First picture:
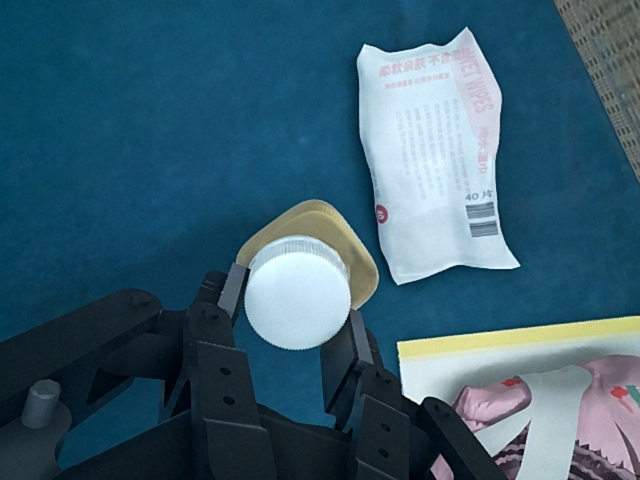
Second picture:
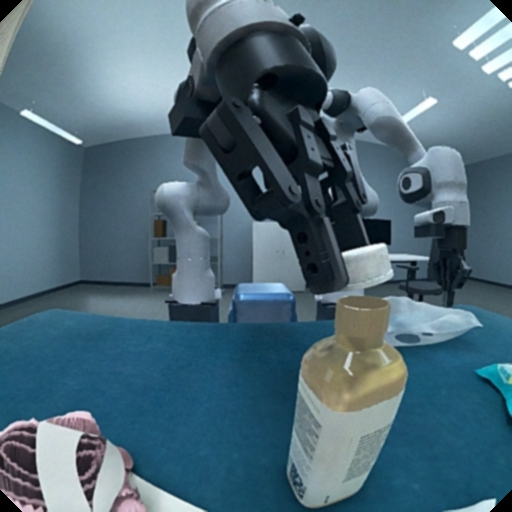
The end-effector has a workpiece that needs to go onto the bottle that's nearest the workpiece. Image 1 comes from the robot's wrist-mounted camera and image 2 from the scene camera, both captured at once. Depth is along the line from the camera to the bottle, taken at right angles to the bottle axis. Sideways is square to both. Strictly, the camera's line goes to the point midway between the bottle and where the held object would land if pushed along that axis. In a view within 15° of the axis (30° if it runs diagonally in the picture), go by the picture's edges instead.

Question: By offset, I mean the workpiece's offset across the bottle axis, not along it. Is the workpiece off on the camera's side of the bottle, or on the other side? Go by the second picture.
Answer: the other side
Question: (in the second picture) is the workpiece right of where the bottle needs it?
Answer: no
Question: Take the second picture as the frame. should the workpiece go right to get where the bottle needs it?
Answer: yes
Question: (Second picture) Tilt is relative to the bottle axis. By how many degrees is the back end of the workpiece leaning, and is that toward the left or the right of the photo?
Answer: 16°, toward the left.
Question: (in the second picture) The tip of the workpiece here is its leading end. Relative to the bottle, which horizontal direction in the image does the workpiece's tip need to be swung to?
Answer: Left
